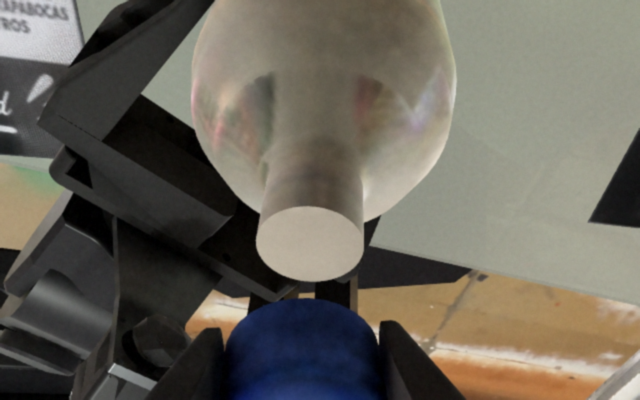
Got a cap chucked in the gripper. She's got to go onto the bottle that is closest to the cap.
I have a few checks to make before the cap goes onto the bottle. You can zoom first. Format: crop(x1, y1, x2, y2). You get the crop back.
crop(130, 30, 500, 400)
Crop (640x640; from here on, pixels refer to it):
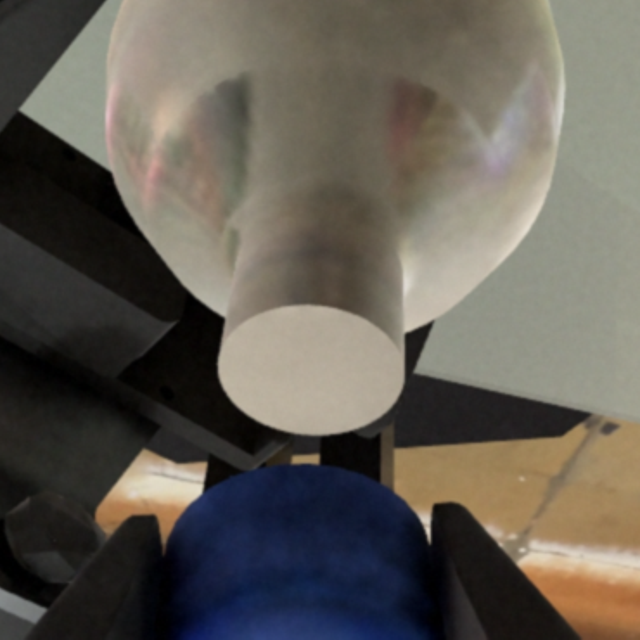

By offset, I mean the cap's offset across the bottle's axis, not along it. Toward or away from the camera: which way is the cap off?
Toward the camera

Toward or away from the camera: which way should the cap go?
Away from the camera

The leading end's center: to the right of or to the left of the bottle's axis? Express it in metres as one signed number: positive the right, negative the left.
0.000

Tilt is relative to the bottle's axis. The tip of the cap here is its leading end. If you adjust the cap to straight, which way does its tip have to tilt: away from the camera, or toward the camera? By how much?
Toward the camera, 11 degrees

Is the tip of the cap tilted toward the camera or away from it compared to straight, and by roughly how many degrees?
Away from the camera, 11°

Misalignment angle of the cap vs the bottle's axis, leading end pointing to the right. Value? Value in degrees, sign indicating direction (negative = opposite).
-4

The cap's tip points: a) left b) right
a
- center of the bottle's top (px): (310, 374)
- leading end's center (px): (298, 565)
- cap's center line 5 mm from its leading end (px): (298, 602)
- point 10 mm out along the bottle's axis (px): (305, 433)
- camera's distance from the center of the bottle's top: 13.1 cm
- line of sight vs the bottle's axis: 46°
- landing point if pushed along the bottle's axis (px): (315, 365)
